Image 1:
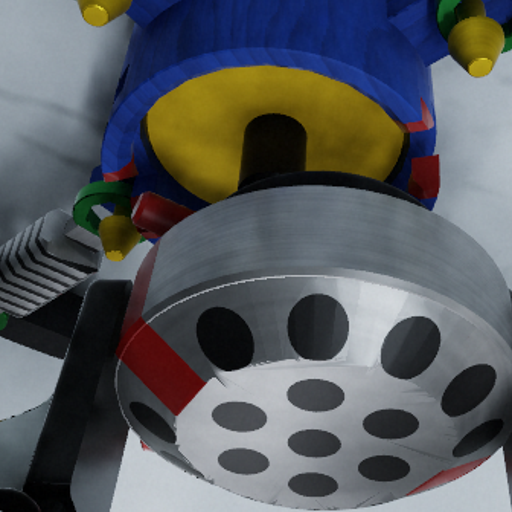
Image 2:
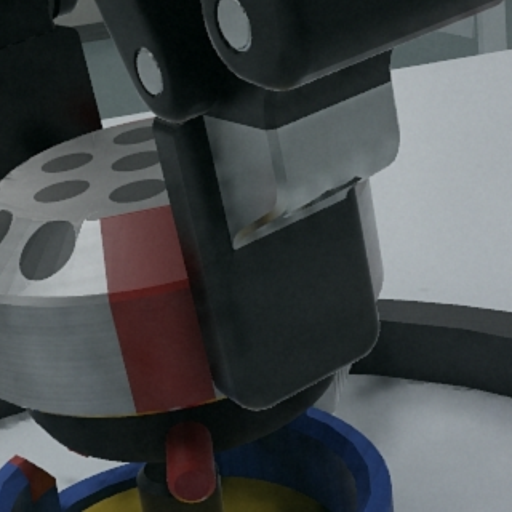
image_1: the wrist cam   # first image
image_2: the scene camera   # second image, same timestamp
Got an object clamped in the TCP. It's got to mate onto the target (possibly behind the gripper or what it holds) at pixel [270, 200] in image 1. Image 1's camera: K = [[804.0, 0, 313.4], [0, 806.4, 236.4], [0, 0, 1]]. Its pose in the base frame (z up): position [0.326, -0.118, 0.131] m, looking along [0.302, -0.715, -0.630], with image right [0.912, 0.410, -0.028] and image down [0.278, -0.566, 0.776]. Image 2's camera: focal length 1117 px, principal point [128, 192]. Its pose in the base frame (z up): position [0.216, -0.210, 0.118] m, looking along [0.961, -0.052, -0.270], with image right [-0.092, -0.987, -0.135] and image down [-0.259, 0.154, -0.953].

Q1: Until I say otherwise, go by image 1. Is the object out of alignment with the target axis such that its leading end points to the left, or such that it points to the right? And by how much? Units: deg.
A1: 1 degree right
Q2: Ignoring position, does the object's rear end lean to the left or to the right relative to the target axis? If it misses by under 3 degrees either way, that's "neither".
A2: neither
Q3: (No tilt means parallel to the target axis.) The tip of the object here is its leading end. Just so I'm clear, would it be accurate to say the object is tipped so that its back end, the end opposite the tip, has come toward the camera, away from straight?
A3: Yes
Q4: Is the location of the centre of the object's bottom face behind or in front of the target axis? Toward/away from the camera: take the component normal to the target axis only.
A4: behind
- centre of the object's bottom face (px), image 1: [323, 269]
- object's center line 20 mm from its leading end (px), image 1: [318, 360]
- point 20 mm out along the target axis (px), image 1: [262, 292]
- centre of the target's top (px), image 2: [176, 466]
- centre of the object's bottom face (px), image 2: [186, 373]
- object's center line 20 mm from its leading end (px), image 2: [159, 256]
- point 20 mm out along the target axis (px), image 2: [158, 339]
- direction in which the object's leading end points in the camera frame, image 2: [0.21, 0.92, 0.33]
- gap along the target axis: 8 mm
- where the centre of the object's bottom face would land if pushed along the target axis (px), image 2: [193, 422]
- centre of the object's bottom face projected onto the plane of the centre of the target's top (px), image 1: [324, 233]
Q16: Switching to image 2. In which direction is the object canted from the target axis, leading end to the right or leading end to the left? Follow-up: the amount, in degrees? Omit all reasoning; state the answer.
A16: 5 degrees right
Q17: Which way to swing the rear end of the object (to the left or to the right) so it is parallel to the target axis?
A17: right
